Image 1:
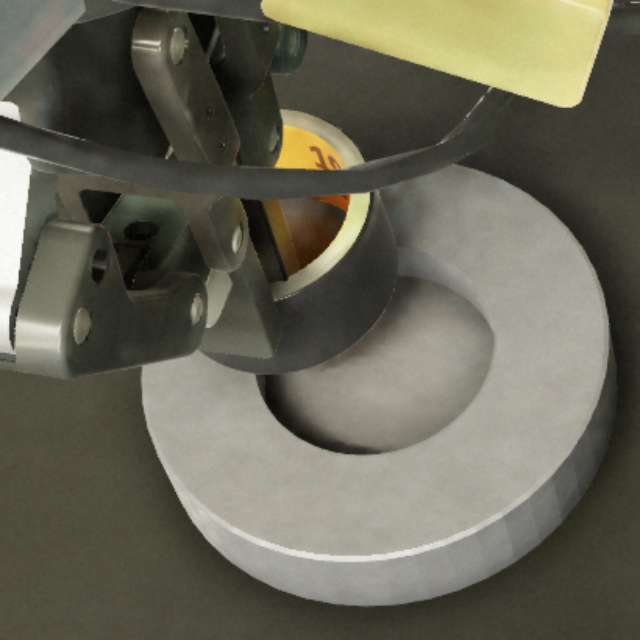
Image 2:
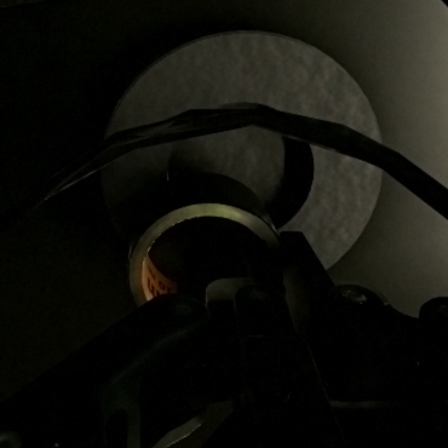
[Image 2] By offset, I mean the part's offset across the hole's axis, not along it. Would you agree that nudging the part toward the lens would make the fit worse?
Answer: No
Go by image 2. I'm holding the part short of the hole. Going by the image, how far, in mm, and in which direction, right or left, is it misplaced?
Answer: 17.9 mm, left
